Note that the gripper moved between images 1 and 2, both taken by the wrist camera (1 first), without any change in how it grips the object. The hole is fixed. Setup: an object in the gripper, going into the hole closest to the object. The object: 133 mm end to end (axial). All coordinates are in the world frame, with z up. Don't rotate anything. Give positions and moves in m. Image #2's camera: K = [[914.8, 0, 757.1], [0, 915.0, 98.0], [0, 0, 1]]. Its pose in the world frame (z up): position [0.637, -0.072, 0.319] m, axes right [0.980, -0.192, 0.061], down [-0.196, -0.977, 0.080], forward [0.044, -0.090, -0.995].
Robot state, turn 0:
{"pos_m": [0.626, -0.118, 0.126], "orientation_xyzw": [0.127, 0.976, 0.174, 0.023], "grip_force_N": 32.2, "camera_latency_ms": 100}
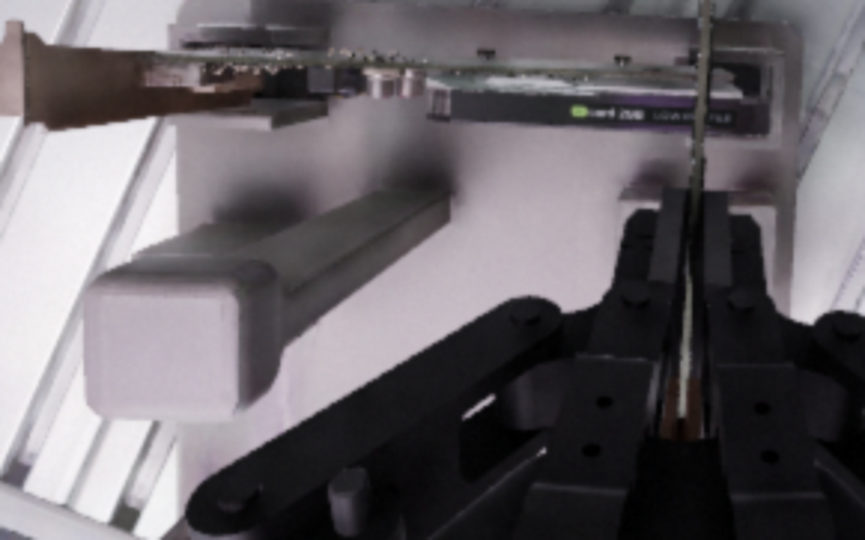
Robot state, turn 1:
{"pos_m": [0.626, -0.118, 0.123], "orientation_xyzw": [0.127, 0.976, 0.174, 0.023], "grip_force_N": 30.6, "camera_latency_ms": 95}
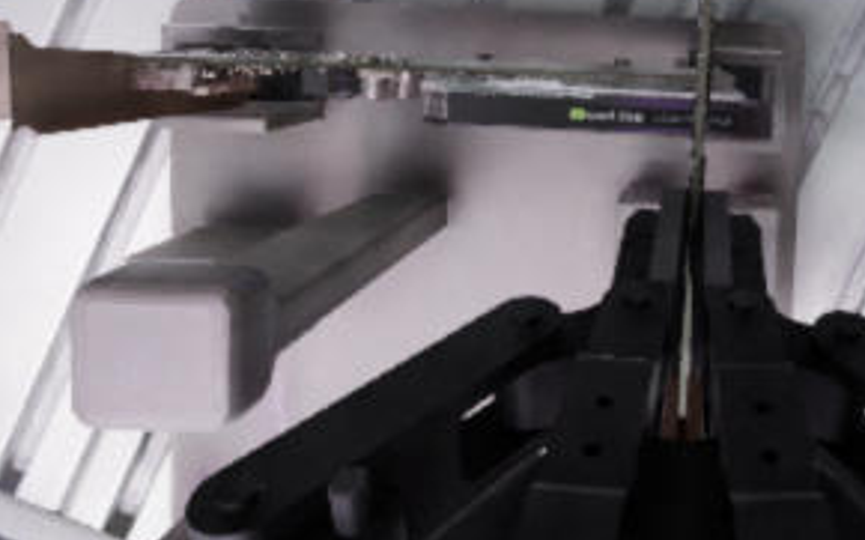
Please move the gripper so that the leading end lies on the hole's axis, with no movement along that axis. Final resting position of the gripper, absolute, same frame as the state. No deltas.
[0.626, -0.117, 0.121]
